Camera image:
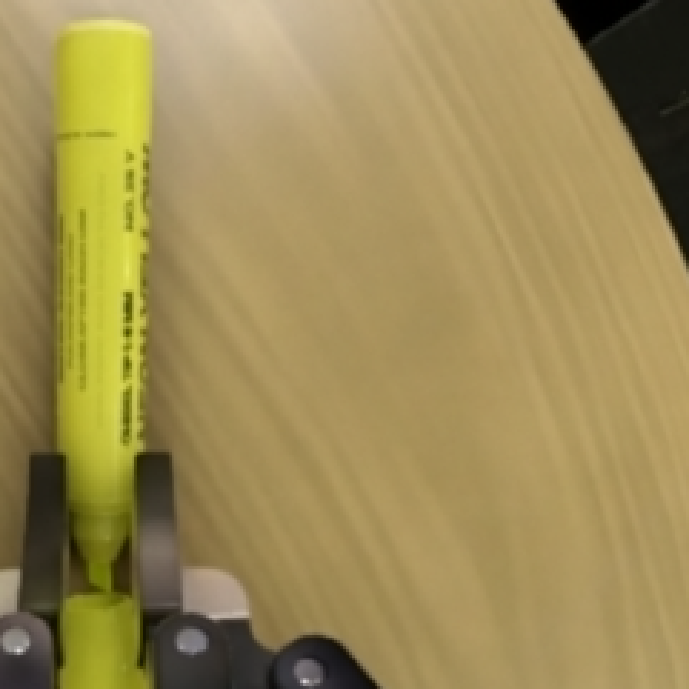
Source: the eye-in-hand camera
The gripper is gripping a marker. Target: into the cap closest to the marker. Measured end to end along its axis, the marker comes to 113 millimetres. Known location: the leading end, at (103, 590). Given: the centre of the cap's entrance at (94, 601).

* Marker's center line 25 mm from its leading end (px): (105, 477)
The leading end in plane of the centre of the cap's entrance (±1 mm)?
Yes
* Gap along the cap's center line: 1 mm
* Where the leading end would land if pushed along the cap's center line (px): (104, 594)
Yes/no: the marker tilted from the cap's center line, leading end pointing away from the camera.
Yes
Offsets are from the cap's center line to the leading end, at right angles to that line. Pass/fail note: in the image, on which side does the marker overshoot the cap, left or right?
Right
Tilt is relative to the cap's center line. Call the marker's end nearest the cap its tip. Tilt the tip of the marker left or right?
Right
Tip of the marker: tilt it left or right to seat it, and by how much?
Right by 5°
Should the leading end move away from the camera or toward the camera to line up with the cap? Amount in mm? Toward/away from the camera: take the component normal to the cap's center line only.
Hard to tell from this view: somewhere between 13 mm toward and 3 mm toward. A closer look or another angle would help.
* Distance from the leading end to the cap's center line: 6 mm
